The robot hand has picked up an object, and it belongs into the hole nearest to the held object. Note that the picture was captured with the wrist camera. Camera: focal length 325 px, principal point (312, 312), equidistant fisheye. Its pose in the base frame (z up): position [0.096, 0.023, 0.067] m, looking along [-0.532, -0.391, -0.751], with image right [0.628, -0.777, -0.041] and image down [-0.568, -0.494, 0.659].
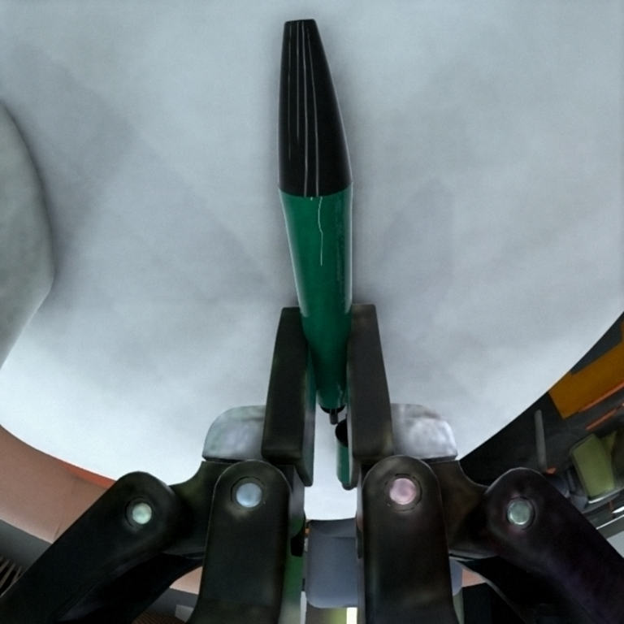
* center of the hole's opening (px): (351, 431)
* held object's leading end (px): (334, 421)
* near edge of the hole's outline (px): (351, 441)
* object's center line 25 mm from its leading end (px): (331, 388)
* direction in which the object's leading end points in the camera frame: [0.08, 0.66, 0.75]
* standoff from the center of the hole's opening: 2.6 mm
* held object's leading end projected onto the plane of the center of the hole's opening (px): (334, 424)
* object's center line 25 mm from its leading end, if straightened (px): (331, 375)

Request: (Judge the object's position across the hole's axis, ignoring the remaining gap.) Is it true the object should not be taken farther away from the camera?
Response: Yes

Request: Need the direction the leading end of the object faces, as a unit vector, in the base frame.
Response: [-0.72, -0.68, -0.13]

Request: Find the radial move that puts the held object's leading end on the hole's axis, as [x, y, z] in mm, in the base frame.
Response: [4.1, -4.2, 2.8]

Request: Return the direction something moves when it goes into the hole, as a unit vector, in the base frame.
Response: [-0.72, -0.69, 0.04]

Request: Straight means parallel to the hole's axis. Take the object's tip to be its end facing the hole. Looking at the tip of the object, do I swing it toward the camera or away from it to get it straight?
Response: Toward

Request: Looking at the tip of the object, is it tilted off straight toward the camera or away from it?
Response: Away
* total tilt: 10 deg
